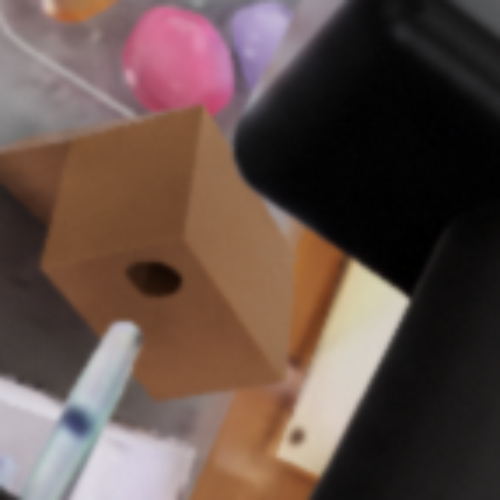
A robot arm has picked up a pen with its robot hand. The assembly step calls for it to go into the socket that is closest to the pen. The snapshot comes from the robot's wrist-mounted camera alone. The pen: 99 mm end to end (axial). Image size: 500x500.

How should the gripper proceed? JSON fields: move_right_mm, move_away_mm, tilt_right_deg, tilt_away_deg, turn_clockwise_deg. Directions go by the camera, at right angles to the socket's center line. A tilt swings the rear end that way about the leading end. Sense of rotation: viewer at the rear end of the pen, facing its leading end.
{"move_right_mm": 2.8, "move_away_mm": -5.8, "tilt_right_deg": 13, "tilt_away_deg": 3, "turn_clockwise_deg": 0}
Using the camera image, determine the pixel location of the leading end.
(129, 328)
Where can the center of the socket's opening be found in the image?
(152, 279)
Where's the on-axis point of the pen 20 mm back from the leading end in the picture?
(89, 407)
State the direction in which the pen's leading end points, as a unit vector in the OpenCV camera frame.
[0.38, -0.69, 0.61]
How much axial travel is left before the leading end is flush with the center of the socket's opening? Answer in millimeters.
8.3 mm
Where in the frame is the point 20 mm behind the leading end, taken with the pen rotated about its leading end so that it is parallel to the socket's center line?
(113, 417)
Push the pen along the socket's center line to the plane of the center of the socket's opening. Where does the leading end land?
(135, 294)
